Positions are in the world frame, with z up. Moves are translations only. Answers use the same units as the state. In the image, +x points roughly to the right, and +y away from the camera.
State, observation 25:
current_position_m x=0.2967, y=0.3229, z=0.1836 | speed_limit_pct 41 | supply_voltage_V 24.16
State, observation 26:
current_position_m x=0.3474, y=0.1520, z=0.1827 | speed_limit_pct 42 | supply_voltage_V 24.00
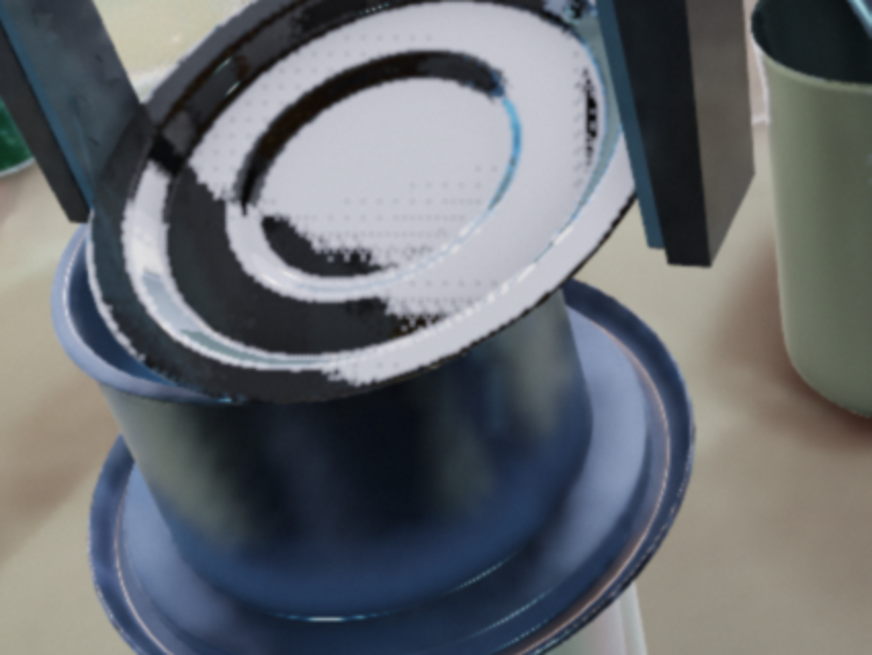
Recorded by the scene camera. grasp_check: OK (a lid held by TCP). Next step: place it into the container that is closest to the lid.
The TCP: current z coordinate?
0.1827
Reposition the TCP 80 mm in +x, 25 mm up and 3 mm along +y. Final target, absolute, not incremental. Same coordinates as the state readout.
x=0.4274, y=0.1550, z=0.2077
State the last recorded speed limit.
42%
